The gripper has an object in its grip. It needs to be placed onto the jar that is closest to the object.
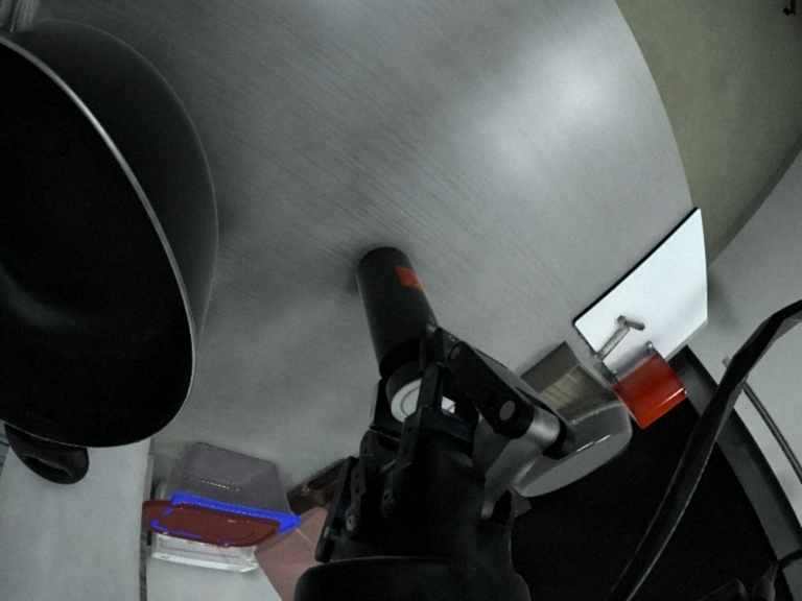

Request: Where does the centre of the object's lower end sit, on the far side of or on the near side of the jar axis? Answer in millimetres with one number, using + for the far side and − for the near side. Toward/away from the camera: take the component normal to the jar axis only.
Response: 6

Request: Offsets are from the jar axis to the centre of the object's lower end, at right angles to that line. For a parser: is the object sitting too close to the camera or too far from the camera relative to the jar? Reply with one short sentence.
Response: It is too far from the camera.

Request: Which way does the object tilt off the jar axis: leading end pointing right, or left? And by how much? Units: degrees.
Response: 0 deg

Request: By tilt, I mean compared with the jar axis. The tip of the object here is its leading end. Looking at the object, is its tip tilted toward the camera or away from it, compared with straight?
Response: away

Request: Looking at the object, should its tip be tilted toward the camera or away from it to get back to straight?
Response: toward
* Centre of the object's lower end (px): (423, 383)
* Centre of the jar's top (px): (415, 363)
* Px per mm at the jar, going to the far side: 1.1
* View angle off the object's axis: 52 deg
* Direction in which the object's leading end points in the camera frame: [-0.21, -0.59, 0.78]
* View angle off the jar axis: 53 deg
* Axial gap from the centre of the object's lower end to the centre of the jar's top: 10 mm
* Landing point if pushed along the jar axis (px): (418, 369)
